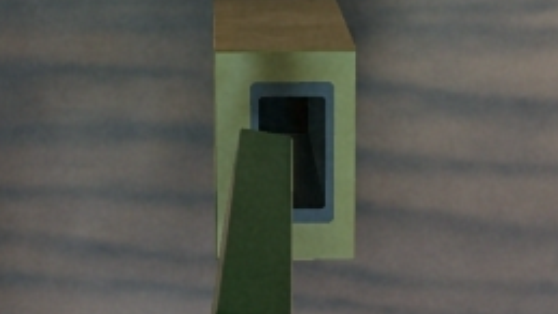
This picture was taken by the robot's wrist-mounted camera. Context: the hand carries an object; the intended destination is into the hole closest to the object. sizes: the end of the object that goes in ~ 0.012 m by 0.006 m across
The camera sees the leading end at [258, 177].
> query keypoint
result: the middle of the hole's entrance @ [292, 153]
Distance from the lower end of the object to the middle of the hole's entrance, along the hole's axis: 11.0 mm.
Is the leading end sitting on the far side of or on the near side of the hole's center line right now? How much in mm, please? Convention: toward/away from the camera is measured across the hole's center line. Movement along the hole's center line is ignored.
Near side, 1 mm

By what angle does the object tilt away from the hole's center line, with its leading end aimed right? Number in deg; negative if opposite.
+3

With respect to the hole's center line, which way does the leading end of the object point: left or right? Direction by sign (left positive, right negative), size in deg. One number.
-3

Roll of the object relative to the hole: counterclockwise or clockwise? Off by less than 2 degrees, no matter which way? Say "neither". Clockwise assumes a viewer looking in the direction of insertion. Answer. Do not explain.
Clockwise

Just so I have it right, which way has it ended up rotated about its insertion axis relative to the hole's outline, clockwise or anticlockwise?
Clockwise

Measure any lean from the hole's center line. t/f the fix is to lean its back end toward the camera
false
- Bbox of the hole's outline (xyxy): [258, 96, 326, 209]
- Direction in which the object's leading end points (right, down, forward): [0.05, -0.14, 0.99]
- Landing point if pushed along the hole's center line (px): [255, 150]
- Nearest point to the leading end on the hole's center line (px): [297, 180]
